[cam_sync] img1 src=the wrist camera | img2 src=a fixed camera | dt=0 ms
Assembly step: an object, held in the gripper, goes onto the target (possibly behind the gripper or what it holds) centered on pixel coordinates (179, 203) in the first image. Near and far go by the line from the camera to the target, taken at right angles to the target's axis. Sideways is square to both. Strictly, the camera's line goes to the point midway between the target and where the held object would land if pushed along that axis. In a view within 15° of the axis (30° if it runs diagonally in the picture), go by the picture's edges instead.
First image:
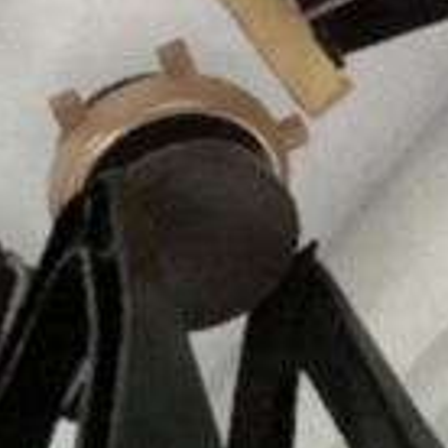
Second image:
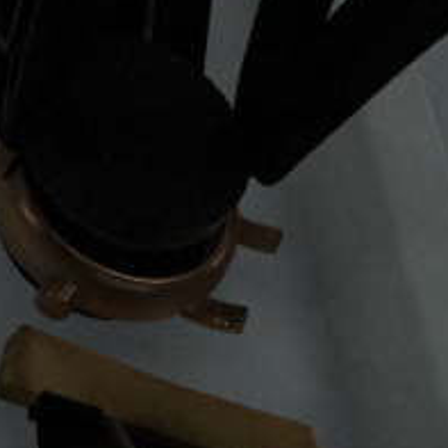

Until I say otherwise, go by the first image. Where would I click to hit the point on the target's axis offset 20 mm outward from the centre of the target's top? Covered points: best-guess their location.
[213, 277]
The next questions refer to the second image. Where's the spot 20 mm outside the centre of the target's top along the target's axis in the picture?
[189, 97]
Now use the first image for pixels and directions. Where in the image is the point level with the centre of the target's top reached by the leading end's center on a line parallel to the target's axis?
[182, 214]
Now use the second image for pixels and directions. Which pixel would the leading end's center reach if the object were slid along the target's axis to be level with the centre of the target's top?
[117, 169]
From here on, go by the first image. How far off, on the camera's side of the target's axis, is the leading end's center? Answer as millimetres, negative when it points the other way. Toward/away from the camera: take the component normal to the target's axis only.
-2.3
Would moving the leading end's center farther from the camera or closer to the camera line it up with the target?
Closer
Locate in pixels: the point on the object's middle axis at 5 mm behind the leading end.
[197, 246]
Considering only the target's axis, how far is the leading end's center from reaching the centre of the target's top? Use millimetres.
4.0 mm
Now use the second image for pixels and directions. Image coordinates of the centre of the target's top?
[128, 179]
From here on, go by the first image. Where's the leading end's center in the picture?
[188, 228]
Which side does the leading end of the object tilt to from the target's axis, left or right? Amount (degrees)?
Right, 0.3°
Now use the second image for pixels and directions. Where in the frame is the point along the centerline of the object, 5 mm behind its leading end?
[142, 133]
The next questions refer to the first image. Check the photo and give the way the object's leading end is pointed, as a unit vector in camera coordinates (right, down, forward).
[-0.30, -0.54, 0.79]
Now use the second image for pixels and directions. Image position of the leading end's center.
[128, 154]
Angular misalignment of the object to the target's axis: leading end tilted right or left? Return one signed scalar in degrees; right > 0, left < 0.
0.6
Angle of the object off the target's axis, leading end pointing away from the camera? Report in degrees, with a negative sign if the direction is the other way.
-0.3
